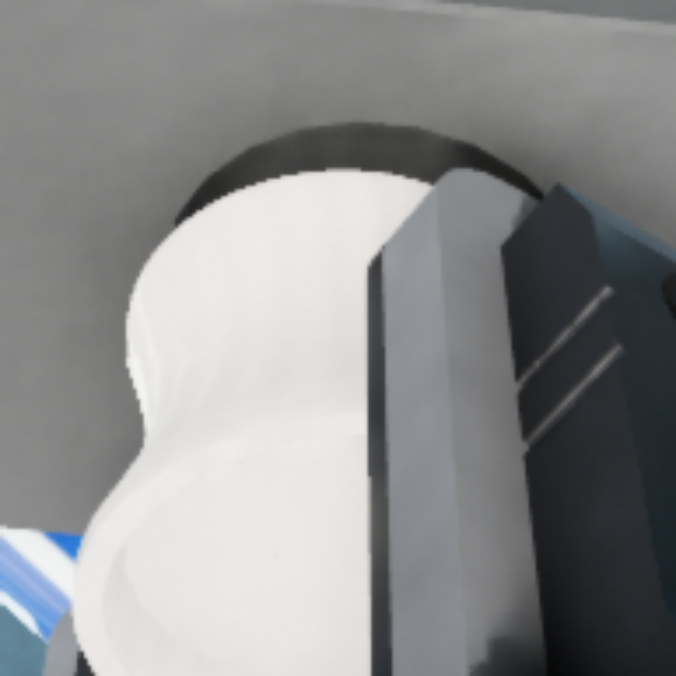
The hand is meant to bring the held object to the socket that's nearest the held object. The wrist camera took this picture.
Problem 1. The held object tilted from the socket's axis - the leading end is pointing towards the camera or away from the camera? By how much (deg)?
towards, 3°
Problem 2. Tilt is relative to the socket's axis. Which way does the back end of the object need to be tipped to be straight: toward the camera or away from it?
The back end needs to be tipped toward the camera.
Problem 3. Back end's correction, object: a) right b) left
b
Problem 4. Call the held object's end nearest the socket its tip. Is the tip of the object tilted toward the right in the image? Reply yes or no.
no
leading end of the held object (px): (334, 327)
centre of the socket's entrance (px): (375, 299)
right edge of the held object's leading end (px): (535, 332)
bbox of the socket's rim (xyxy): [162, 121, 591, 455]
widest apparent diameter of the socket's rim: 431 px
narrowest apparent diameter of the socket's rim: 330 px
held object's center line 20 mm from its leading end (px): (351, 576)
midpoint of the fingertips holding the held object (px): (382, 539)
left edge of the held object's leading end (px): (126, 321)
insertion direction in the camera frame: [0.05, -0.56, 0.83]
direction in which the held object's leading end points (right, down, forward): [-0.10, -0.61, 0.78]
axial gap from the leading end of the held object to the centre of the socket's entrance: 0.003 m
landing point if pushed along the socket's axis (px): (339, 294)
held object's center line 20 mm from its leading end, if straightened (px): (298, 562)
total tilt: 9°
